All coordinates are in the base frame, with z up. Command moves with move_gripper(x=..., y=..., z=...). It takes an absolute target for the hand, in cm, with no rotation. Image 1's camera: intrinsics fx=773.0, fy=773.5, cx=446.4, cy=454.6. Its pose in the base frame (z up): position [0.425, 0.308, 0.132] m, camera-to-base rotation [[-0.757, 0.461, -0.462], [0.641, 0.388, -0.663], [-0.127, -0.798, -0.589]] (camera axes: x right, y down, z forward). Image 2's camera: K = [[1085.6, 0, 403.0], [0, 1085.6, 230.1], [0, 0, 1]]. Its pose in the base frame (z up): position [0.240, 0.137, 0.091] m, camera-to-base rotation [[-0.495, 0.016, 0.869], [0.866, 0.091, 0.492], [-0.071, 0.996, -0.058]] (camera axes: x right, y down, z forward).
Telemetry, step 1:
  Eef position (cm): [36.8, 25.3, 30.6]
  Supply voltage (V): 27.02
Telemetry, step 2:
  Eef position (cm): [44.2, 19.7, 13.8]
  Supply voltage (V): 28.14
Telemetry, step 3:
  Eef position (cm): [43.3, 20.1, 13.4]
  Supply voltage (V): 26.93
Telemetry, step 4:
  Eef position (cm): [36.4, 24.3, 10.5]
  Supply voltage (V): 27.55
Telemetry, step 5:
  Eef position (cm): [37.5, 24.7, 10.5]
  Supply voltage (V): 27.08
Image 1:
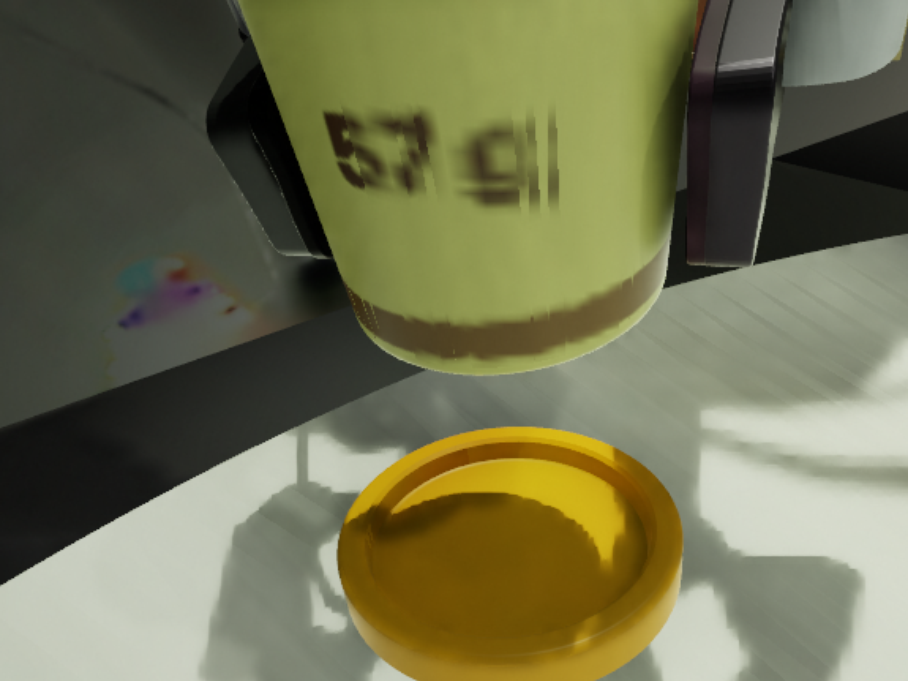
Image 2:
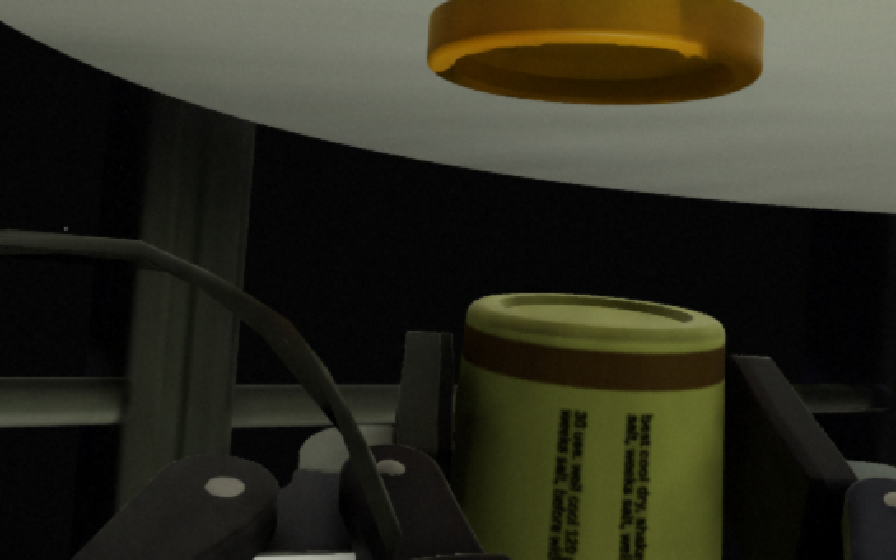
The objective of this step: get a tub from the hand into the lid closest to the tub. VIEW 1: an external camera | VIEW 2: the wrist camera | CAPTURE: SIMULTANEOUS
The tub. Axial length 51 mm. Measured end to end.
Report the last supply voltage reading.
27.08 V

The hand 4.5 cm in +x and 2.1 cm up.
move_gripper(x=42.0, y=24.7, z=12.6)

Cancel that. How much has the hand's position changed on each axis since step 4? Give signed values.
[1.1, 0.4, 0.0]

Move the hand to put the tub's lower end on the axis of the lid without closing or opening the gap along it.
move_gripper(x=38.0, y=24.7, z=10.5)
